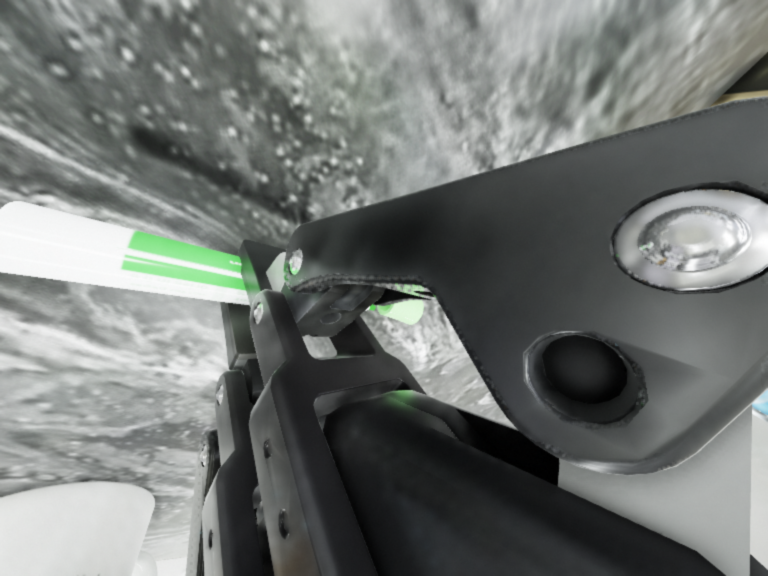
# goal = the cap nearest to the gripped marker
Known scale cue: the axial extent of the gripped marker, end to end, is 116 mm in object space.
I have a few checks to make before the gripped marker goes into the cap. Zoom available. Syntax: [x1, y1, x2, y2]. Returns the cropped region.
[340, 260, 440, 360]
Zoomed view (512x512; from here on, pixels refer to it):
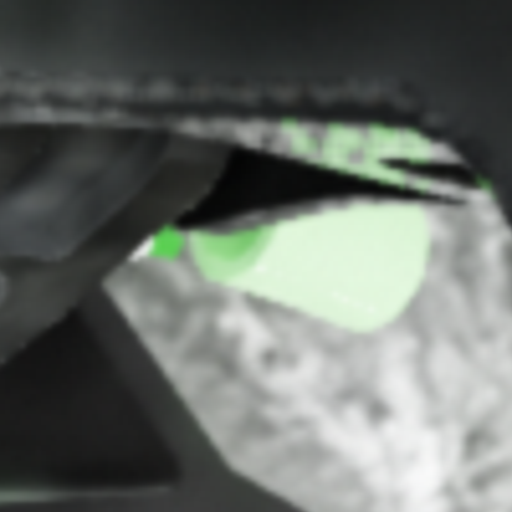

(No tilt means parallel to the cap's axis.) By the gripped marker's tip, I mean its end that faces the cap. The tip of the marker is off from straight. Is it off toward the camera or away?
away

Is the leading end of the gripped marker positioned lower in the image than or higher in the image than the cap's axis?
Lower

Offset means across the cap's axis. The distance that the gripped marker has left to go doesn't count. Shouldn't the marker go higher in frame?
Yes

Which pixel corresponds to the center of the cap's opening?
(235, 208)

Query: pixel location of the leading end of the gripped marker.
(173, 242)

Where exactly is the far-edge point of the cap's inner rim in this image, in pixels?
(205, 199)

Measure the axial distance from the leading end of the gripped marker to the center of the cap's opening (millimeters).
5 mm

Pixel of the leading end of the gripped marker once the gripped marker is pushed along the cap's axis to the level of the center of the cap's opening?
(211, 254)

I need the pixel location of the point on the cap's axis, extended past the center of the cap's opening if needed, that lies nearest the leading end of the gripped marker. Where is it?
(197, 195)
